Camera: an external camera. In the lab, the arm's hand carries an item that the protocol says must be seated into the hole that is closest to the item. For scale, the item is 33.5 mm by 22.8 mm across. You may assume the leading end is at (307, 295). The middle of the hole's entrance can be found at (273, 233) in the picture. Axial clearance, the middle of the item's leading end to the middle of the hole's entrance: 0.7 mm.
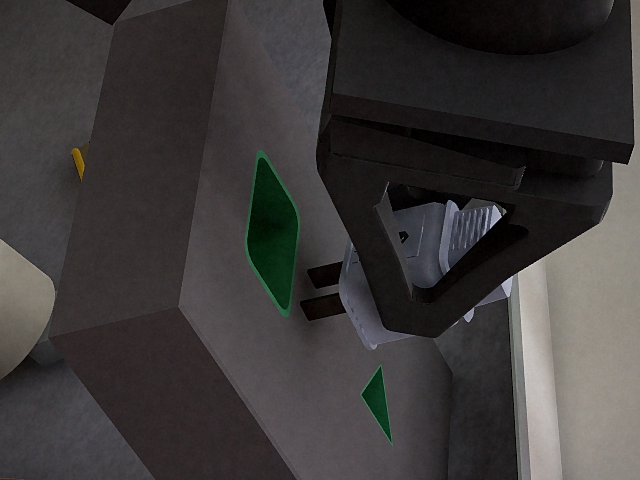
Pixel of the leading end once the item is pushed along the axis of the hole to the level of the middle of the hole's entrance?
(305, 295)
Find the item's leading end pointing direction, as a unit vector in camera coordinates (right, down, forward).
[-0.91, 0.22, 0.35]
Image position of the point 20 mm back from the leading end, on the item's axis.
(377, 279)
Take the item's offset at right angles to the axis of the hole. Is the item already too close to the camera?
No
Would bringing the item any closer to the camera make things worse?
No
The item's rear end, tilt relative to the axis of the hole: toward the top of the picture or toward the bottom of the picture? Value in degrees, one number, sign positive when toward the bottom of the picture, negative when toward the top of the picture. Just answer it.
0
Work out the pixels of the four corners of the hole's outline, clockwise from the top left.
(259, 149), (299, 215), (287, 317), (245, 251)
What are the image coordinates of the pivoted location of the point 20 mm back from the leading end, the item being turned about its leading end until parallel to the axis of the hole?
(378, 278)
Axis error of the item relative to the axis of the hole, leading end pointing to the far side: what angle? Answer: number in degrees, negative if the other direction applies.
+1
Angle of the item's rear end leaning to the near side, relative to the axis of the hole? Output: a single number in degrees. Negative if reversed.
+1
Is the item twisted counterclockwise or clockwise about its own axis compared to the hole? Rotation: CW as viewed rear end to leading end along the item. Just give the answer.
clockwise
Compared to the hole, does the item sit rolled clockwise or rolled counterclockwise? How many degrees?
8° clockwise
